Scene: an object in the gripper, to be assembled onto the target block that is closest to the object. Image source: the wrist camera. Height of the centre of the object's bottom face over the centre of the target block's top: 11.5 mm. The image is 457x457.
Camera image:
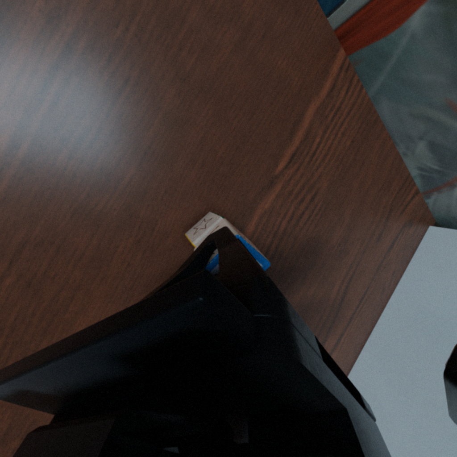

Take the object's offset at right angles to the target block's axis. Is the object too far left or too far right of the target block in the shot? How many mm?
Left, 2 mm
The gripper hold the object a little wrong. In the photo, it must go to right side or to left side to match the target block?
Right side
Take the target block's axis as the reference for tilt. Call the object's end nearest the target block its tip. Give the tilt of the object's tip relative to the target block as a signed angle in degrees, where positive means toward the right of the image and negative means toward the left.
+9°
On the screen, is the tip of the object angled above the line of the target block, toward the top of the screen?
Yes
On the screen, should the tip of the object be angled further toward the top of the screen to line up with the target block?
No
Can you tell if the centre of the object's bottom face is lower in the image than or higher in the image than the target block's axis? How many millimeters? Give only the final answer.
2 mm higher
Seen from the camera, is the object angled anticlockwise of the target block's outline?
Yes
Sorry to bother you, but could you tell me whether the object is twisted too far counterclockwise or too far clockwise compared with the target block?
Counterclockwise
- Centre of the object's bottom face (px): [223, 246]
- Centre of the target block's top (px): [219, 243]
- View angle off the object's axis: 29°
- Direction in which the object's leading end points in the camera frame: [-0.26, -0.34, 0.90]
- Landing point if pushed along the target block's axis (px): [217, 241]
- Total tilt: 11°
